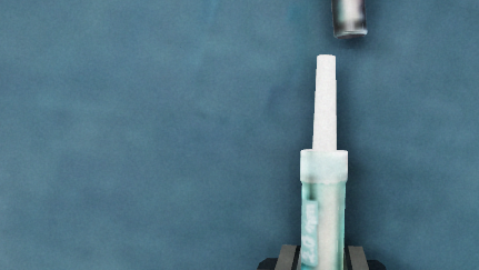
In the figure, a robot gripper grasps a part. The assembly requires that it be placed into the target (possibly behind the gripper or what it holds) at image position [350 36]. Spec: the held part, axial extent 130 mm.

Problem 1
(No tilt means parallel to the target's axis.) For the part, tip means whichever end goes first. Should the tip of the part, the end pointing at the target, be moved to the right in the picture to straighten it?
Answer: No
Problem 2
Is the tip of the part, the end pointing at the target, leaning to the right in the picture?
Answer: Yes
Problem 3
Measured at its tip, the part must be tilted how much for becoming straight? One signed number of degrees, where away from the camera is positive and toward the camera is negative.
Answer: -4°
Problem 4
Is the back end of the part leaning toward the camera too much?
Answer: Yes
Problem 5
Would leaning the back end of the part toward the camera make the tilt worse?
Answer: Yes
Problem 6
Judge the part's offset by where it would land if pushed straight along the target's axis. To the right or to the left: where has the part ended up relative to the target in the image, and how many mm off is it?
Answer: To the left, 8.4 mm
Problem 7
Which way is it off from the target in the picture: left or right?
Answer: Left
